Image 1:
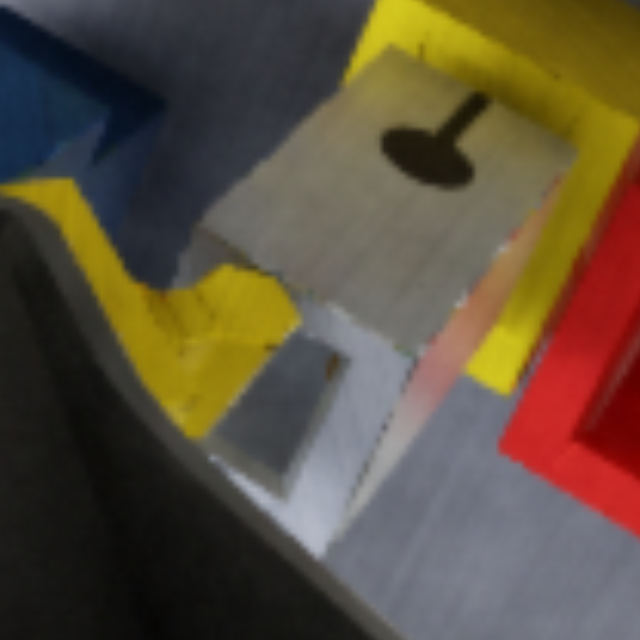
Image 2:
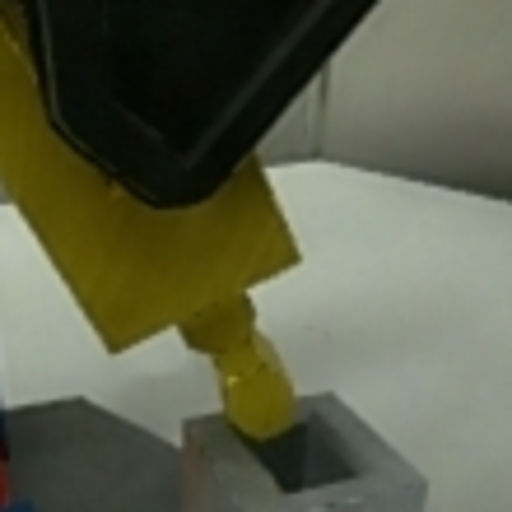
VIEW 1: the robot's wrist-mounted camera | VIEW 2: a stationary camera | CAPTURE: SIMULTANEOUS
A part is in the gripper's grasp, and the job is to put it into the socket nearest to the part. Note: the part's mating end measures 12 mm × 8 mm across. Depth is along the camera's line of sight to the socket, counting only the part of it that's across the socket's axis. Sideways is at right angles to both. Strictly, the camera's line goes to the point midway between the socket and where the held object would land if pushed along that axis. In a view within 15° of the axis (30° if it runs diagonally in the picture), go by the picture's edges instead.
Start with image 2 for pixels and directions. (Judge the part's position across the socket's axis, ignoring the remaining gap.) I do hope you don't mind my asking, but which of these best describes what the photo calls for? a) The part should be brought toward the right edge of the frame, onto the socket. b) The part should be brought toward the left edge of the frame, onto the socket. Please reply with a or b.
a
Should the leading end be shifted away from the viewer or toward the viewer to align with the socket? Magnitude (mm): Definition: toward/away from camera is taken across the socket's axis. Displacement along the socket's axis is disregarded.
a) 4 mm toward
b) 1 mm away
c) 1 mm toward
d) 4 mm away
a
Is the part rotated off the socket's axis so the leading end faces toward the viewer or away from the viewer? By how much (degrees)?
Away, 8 degrees
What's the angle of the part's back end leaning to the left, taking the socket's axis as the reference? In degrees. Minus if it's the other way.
25
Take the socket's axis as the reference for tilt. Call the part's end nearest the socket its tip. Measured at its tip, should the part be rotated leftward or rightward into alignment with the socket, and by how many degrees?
Leftward, 25°
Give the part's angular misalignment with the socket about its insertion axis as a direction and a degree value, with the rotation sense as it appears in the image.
clockwise 13 deg
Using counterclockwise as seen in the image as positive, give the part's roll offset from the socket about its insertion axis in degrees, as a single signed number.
-13
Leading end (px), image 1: [252, 344]
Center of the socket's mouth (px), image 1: [257, 394]
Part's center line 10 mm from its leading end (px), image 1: [160, 360]
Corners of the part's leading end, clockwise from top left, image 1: [273, 269], [308, 324], [231, 418], [199, 363]
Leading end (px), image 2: [266, 408]
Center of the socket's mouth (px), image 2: [298, 447]
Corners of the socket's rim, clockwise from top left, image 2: [232, 424], [310, 409], [370, 471], [283, 492]
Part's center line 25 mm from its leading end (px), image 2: [171, 225]
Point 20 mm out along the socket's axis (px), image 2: [308, 282]
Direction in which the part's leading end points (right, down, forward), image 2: [0.39, 0.78, 0.48]
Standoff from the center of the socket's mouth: 2 mm
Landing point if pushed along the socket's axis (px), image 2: [265, 425]
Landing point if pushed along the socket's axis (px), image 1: [265, 331]
